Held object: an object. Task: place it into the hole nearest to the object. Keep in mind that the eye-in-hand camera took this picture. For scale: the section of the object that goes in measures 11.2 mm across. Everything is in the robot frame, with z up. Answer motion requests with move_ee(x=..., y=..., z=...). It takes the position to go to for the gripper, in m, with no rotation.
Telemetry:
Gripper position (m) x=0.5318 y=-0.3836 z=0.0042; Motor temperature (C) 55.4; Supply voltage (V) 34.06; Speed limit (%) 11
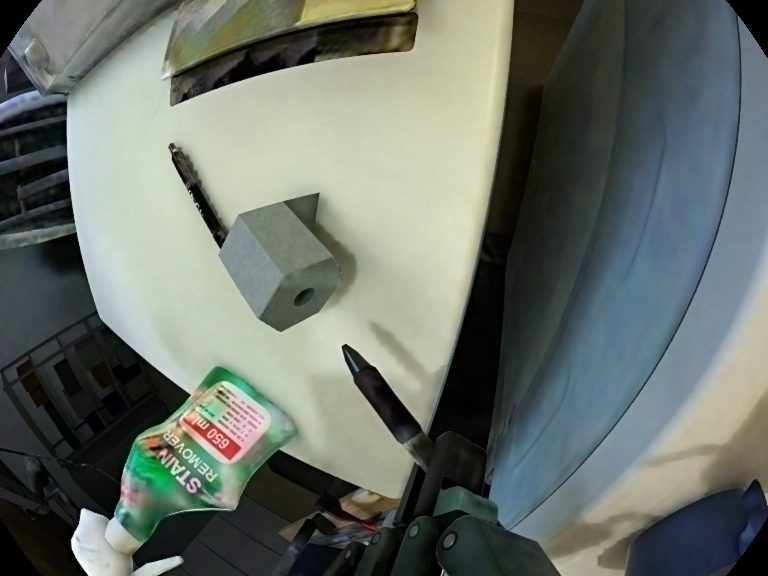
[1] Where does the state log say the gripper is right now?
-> x=0.5318 y=-0.3836 z=0.0042
